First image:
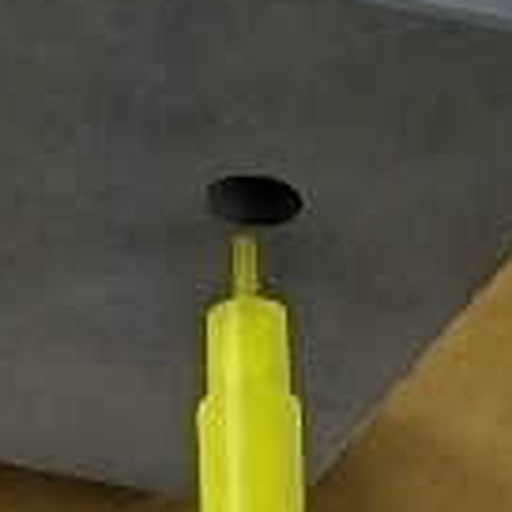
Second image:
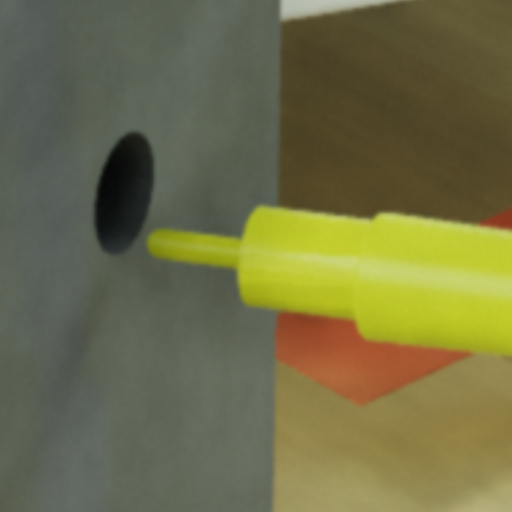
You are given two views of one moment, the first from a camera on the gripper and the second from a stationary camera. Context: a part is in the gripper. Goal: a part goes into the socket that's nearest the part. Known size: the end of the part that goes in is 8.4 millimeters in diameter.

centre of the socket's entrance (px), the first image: (252, 201)
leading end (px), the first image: (244, 237)
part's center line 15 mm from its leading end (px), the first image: (248, 360)
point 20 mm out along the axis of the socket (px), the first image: (233, 367)
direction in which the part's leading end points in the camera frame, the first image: [0.03, -0.94, 0.34]
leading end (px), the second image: (147, 241)
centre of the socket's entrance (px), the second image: (124, 193)
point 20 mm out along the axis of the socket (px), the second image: (337, 237)
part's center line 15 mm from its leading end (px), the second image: (315, 263)
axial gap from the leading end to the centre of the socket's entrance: 2 mm
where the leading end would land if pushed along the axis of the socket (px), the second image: (126, 237)
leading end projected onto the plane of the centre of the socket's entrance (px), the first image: (245, 221)

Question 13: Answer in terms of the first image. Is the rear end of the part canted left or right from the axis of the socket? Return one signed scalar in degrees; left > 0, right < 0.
-7.6

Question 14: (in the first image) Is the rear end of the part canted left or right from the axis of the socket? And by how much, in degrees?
7.6 deg right

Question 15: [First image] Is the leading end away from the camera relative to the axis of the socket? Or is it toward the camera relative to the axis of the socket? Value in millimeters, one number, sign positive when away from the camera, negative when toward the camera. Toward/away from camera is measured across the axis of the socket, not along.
4
